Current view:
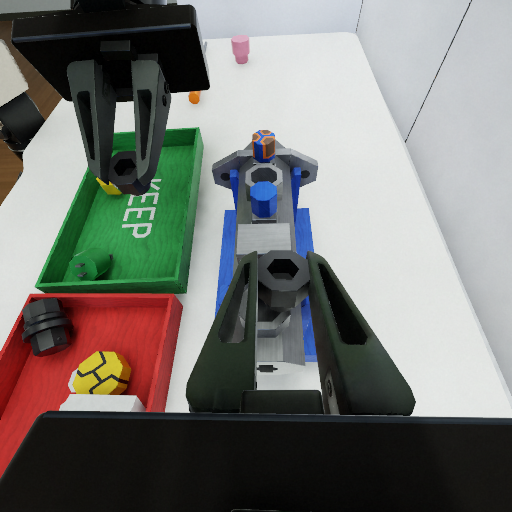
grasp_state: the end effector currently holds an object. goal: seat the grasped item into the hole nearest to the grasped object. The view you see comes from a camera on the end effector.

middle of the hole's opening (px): (264, 304)
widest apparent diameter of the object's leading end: 34 px
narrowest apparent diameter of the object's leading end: 27 px
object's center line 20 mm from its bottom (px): (282, 270)
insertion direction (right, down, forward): [0.05, 0.53, 0.85]
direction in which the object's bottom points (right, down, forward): [0.00, 0.72, 0.69]
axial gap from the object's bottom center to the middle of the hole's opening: 5.0 mm
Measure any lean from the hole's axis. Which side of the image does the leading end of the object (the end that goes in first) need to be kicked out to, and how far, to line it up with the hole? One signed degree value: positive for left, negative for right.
-2°
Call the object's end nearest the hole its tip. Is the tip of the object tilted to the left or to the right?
The tip is tilted to the left.
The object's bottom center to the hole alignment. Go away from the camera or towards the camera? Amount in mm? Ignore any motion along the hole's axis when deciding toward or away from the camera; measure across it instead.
towards, 1.5 mm
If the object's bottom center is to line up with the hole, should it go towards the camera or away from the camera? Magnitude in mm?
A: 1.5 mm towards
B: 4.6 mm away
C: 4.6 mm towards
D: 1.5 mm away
A
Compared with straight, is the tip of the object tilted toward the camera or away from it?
The tip is tilted 15° toward the camera.
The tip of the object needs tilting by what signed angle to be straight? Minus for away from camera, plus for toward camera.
-15°
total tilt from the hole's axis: 15 degrees
